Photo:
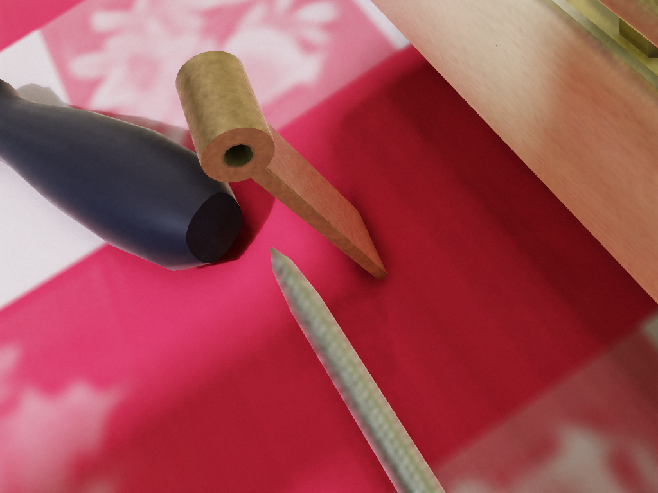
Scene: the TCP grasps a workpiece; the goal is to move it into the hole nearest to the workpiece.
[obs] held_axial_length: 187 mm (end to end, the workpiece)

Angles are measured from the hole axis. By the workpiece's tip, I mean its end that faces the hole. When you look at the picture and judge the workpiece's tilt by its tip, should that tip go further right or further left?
The tip should go further right.
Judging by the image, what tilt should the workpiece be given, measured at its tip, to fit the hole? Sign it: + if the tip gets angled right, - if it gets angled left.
9°
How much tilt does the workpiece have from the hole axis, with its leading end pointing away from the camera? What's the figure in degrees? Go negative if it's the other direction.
8
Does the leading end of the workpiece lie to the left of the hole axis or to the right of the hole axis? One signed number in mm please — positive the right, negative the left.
0.0
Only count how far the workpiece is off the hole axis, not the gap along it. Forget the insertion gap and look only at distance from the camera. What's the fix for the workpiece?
Move it away from the camera.
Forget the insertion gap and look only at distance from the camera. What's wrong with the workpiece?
Too close to the camera.
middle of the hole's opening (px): [238, 155]
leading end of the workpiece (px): [271, 249]
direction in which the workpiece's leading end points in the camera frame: [-0.43, -0.63, 0.65]
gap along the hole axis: 21.5 mm
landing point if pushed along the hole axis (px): [236, 149]
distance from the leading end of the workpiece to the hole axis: 1.7 mm
